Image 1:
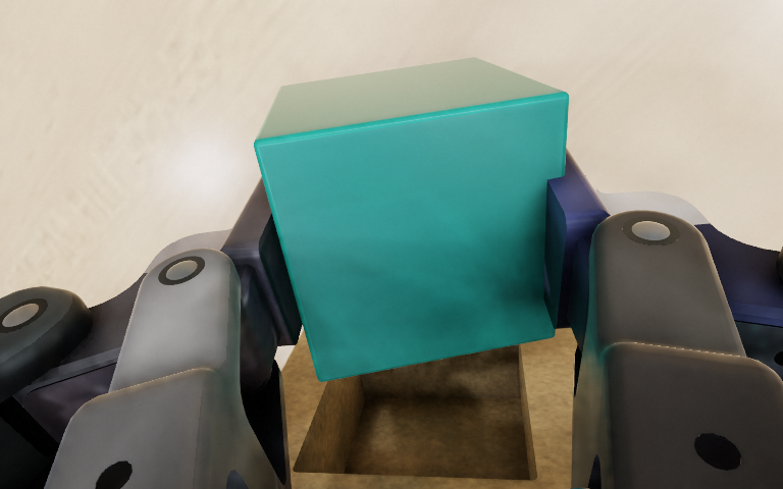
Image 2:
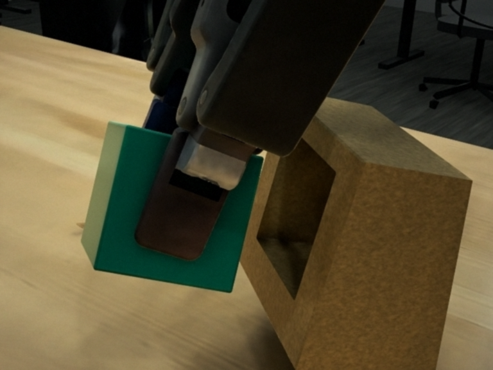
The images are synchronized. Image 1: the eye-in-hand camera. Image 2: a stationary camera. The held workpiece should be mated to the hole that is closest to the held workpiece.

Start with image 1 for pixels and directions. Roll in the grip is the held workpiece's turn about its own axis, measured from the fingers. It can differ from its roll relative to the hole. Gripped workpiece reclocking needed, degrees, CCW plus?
-10°

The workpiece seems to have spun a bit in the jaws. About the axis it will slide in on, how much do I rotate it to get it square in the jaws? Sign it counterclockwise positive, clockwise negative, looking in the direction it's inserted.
-10°

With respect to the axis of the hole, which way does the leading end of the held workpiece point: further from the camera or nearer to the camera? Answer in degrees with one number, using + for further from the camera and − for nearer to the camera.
4

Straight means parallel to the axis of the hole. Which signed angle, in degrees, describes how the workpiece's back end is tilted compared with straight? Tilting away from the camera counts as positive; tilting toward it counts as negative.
-4°

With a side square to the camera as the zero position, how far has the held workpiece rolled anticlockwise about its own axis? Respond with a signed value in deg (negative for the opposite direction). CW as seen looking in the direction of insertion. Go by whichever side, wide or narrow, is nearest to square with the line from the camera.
7

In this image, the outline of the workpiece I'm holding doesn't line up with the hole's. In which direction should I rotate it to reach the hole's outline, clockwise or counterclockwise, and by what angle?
Clockwise, 16°.

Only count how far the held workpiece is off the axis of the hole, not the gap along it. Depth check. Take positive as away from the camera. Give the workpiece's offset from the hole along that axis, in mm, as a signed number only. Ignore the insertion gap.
+5.9

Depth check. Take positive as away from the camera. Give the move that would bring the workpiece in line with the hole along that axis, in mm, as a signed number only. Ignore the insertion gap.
-5.9
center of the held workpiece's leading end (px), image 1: (417, 293)
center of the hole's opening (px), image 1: (421, 386)
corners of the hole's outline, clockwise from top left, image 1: (349, 327), (517, 323), (538, 482), (291, 471)
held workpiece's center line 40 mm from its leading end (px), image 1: (397, 113)
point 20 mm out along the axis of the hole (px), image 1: (409, 315)
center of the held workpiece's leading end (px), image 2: (228, 215)
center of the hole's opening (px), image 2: (291, 208)
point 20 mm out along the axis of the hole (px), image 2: (238, 201)
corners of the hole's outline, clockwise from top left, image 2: (289, 124), (336, 172), (294, 302), (256, 237)
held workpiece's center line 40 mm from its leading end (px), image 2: (115, 191)
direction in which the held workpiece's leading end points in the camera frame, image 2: [0.92, 0.21, 0.32]
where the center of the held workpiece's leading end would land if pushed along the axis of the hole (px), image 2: (285, 223)
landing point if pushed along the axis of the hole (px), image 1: (428, 368)

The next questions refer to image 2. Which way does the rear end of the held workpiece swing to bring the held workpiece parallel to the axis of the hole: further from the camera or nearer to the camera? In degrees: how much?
nearer, 1 degree
